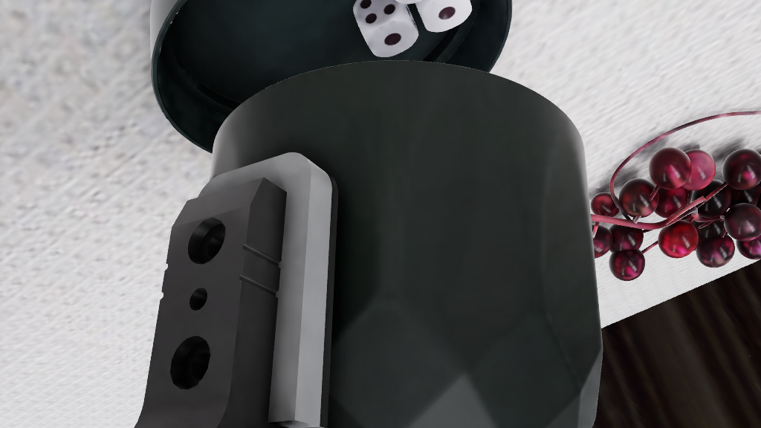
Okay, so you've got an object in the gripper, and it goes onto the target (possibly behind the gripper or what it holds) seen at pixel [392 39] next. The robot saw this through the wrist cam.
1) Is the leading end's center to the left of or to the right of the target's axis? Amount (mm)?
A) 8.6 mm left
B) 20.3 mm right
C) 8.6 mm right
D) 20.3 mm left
A
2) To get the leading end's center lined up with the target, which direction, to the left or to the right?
Right
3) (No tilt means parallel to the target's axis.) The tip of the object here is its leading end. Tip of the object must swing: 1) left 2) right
1
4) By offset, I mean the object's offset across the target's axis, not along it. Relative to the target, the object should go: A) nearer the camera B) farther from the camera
B
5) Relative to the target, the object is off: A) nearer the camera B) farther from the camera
A
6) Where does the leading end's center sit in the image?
[397, 175]
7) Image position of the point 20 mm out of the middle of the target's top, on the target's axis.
[417, 108]
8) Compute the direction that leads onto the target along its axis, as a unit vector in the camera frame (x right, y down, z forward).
[-0.27, -0.86, 0.44]
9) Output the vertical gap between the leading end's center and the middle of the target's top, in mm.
35.0
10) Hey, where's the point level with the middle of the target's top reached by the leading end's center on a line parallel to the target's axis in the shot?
[354, 47]
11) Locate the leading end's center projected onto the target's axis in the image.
[438, 165]
